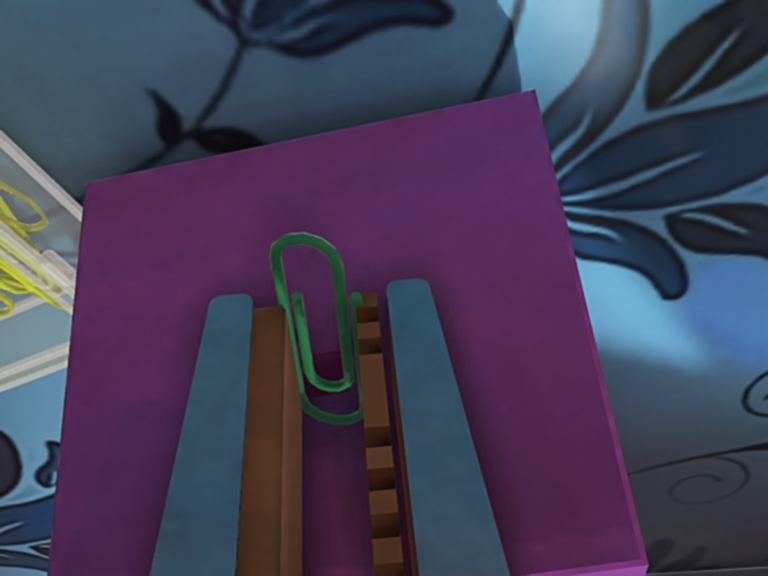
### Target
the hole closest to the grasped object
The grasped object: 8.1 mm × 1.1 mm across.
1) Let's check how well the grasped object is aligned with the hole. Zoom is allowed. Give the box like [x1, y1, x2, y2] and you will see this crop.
[120, 196, 500, 576]
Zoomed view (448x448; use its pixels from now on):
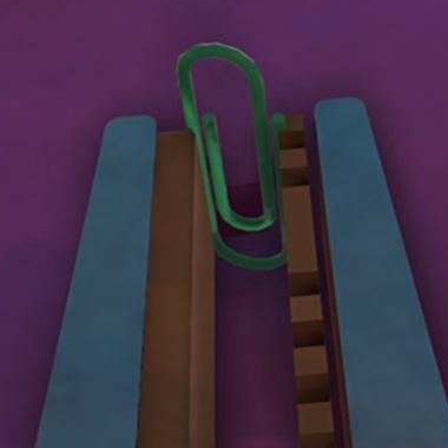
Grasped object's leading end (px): [253, 267]
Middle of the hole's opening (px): [211, 214]
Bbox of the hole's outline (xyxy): [150, 179, 274, 250]
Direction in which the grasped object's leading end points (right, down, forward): [0.03, 0.66, 0.75]
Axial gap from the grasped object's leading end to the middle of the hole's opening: 1 mm
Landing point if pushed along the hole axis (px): [256, 271]
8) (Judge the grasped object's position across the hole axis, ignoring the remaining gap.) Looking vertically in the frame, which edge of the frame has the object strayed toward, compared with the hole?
The bottom edge
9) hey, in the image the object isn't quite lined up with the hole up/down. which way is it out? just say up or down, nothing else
down
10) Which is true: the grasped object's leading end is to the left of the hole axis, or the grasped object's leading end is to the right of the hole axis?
Right
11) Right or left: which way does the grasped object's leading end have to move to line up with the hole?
Left
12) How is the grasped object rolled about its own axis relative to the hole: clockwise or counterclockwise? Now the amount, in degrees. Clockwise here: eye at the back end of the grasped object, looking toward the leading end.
Clockwise, 14.3°
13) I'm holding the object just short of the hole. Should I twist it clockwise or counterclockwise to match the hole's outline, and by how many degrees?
Counterclockwise, 14.3 degrees.
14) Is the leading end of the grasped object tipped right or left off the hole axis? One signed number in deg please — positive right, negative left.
-9.4
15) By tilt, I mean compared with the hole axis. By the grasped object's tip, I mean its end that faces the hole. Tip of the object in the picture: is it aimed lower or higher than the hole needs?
lower
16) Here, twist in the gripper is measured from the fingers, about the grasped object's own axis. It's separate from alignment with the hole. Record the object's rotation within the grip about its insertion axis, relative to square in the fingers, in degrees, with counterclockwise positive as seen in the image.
-14.9°
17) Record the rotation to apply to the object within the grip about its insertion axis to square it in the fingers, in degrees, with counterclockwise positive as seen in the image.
+14.9°
